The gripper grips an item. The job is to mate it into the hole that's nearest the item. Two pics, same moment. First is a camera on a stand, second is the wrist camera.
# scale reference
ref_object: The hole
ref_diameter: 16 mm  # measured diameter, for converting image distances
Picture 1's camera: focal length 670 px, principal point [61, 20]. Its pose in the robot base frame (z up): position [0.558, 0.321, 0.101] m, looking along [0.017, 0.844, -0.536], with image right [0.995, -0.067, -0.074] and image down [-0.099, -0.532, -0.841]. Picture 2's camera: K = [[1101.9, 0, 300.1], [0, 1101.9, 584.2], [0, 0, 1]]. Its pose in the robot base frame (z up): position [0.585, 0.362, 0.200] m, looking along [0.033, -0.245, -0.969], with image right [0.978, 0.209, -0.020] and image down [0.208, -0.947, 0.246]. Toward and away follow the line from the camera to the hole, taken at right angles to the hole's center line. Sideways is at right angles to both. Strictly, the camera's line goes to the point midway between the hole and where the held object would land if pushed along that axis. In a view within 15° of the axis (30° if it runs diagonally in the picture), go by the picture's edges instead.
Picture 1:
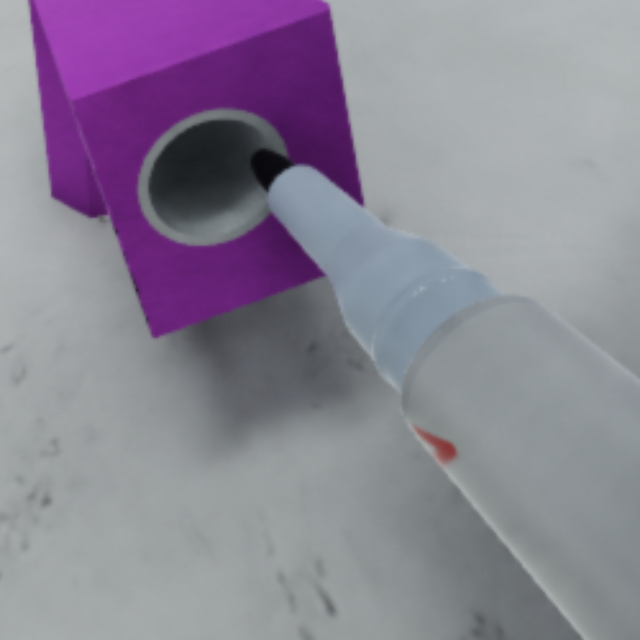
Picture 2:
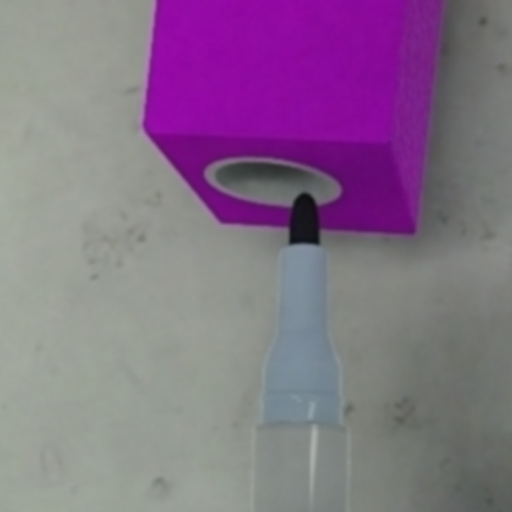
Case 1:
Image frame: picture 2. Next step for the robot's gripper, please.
Swing the item's back end 6 degrees left, pivoting on its leading end. Move the item 4 mm left and 4 mm farther from the camera. Then guide it straight in.
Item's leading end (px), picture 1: [257, 155]
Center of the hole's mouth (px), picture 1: [214, 179]
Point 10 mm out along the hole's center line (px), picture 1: [248, 231]
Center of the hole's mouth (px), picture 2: [273, 183]
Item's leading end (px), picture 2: [304, 193]
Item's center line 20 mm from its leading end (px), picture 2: [302, 344]
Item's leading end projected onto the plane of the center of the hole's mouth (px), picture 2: [306, 178]
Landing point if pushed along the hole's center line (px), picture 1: [250, 147]
